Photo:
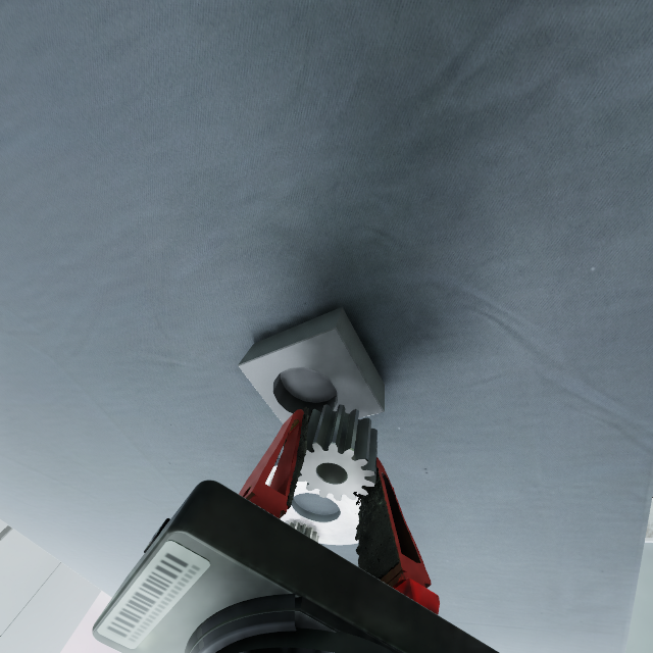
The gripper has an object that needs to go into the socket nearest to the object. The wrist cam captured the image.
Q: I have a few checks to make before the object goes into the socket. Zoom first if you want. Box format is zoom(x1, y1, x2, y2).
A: zoom(240, 310, 460, 530)
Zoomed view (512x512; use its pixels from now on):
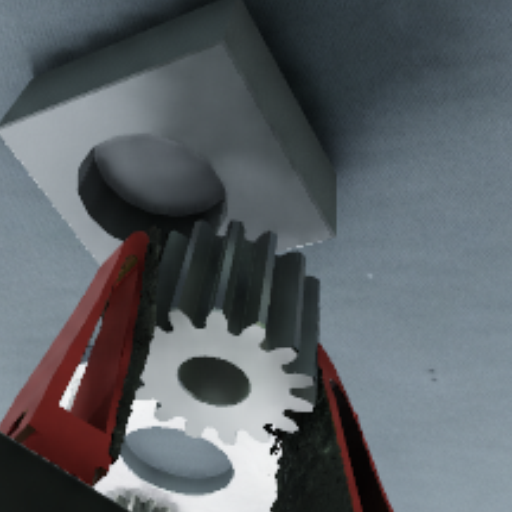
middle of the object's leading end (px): (232, 286)
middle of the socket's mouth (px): (151, 196)
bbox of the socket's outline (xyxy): [77, 134, 227, 253]
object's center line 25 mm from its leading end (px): (213, 380)
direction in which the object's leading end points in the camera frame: [0.19, -0.46, 0.87]
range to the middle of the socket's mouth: 19.2 cm
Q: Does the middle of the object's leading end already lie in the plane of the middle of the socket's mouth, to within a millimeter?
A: no
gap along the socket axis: 27 mm
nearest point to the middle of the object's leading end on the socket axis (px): (124, 272)
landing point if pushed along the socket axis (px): (245, 206)
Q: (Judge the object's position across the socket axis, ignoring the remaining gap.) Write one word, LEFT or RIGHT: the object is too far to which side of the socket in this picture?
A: RIGHT
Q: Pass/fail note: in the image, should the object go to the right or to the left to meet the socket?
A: To the left
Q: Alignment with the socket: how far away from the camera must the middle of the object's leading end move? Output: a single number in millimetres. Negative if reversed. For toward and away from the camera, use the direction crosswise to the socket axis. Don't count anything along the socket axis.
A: +6
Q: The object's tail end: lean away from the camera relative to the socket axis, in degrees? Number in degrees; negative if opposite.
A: -1
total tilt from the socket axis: 2 deg
